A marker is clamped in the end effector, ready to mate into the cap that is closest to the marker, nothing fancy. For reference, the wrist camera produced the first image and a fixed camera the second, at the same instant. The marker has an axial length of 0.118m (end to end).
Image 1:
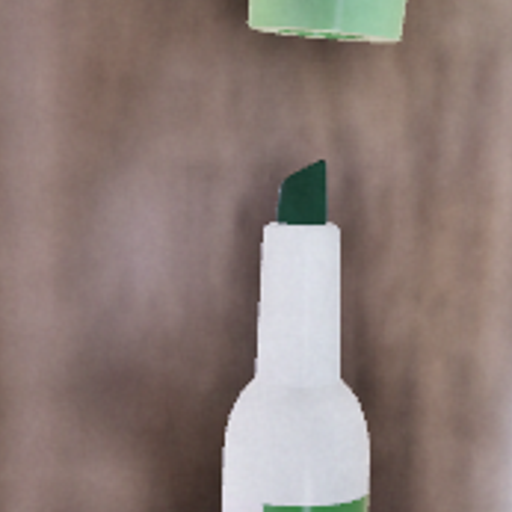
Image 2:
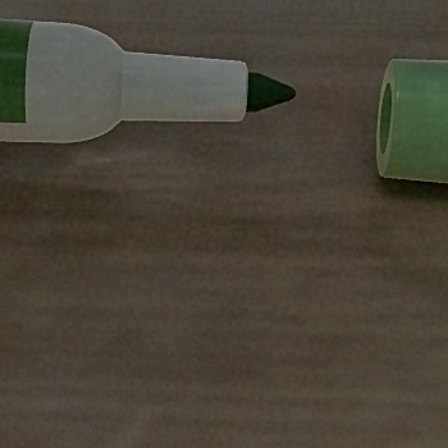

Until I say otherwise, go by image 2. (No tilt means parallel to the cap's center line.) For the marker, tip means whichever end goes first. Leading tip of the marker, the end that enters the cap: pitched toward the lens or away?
Away
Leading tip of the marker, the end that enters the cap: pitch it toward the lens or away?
Toward the lens
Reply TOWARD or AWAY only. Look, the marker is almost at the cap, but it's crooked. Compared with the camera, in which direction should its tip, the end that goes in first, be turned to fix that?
TOWARD
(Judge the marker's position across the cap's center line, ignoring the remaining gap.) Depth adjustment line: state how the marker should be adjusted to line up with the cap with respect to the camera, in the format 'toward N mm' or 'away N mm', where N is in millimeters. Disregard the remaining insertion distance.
away 1.0 mm
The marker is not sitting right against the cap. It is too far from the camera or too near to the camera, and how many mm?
Too near to the camera, by 1.0 mm.
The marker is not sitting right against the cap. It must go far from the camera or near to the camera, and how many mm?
Far from the camera, by 1.0 mm.
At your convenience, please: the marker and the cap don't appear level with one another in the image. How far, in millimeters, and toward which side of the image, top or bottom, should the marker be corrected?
Toward the bottom, 2.5 mm
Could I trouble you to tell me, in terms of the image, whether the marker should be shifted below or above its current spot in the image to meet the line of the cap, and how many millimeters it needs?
Below, 2.5 mm
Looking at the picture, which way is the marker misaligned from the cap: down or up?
Up
